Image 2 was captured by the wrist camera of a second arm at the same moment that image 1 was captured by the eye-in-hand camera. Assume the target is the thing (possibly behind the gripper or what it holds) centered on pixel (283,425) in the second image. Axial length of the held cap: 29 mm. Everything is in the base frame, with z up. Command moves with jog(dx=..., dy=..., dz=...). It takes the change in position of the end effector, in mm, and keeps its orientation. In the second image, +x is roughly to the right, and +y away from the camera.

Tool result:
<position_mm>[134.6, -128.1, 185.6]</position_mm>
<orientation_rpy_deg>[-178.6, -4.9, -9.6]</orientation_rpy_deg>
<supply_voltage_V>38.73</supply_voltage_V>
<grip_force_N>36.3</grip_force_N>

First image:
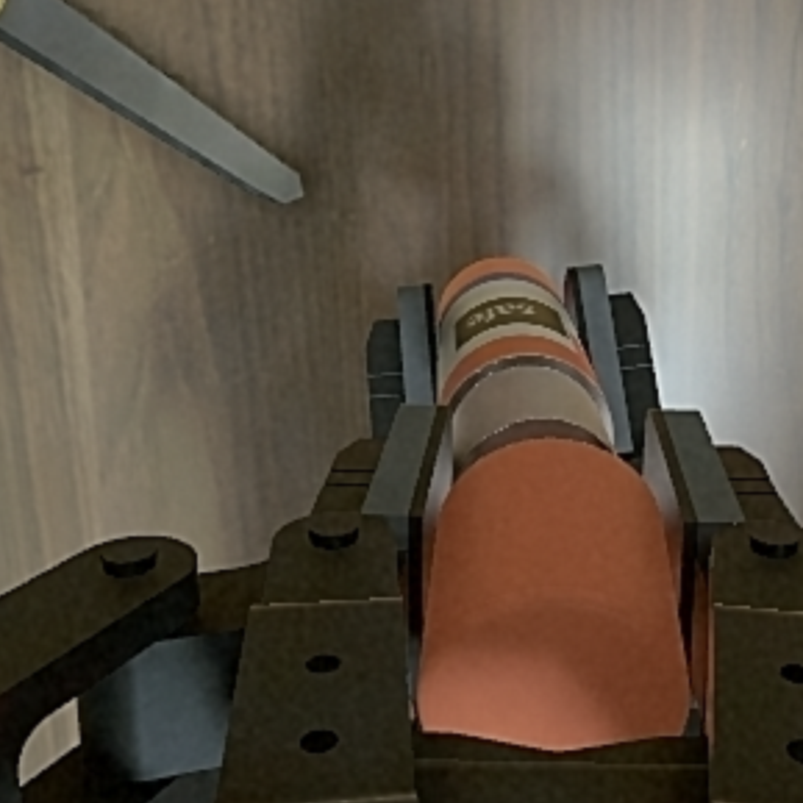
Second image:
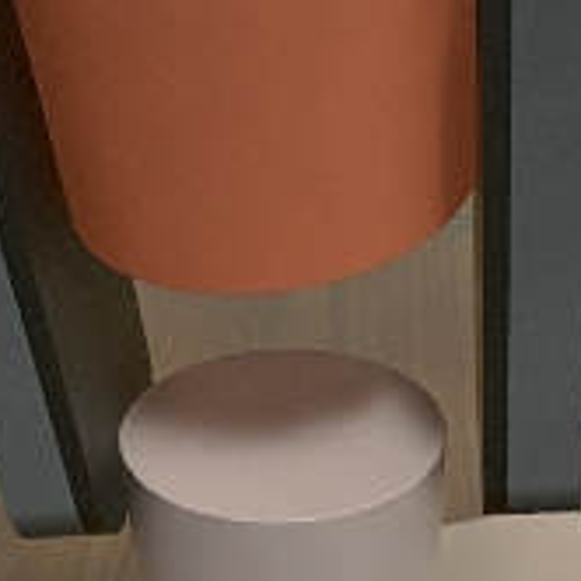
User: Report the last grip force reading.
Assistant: 36.3 N

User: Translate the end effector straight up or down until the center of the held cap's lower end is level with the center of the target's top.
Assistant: jog(dx=0.0, dy=0.0, dz=-17.2)

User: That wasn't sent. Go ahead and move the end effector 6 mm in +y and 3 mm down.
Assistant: jog(dx=0.0, dy=6.0, dz=-3.0)
